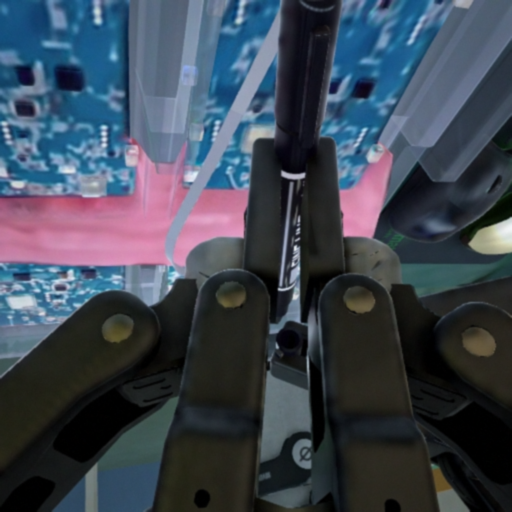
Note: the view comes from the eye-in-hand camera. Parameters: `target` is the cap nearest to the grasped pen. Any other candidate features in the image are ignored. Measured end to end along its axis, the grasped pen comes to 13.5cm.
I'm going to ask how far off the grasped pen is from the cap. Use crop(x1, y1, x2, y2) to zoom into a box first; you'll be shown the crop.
crop(240, 270, 340, 370)
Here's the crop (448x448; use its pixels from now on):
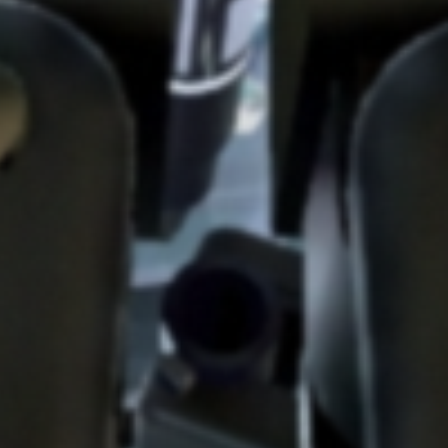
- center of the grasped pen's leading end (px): (164, 239)
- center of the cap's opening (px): (222, 311)
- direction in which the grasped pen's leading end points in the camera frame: [0.00, 0.51, 0.86]
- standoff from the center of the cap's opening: 0.2 mm
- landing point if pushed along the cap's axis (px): (164, 240)
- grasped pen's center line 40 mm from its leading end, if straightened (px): (181, 32)
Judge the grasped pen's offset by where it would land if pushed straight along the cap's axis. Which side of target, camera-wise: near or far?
Far.
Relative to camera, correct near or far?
Near
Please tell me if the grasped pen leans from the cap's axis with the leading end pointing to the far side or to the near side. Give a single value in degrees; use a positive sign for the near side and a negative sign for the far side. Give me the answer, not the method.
0
